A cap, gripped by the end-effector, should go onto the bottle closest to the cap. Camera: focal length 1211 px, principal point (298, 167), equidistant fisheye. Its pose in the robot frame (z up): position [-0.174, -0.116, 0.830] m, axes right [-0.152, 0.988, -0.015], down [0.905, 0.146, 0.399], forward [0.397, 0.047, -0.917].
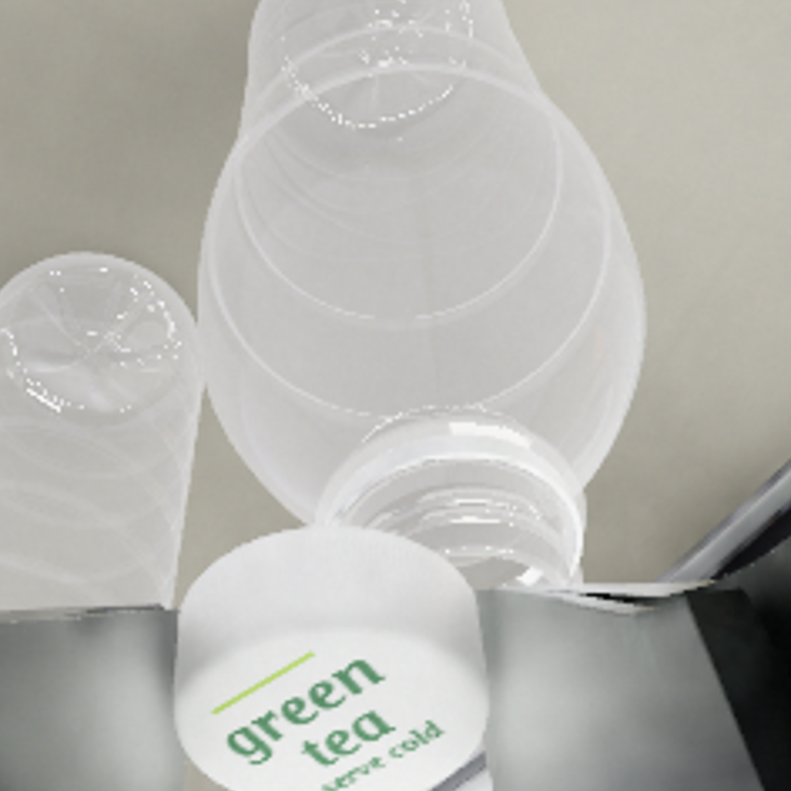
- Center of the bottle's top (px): (463, 630)
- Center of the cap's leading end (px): (328, 635)
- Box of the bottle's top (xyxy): [349, 547, 578, 705]
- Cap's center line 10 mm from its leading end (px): (331, 710)
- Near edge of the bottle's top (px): (461, 545)
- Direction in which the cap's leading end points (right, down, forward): [-0.01, -0.42, 0.91]
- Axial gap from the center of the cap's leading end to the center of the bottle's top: 5 mm
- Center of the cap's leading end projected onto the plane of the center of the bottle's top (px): (328, 600)
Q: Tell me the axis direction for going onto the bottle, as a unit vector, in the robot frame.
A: [0.00, 0.00, -1.00]
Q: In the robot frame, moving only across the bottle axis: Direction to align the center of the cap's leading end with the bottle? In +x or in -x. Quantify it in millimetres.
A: +x, 3 mm
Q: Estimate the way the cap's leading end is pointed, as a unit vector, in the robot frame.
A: [-0.02, -0.03, -1.00]
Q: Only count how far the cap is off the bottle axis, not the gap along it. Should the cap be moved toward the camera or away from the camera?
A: away from the camera
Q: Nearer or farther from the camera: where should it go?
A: farther
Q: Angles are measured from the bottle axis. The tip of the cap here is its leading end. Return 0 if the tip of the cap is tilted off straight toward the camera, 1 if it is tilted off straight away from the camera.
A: 0
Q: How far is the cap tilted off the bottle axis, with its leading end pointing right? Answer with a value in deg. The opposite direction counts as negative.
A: -1
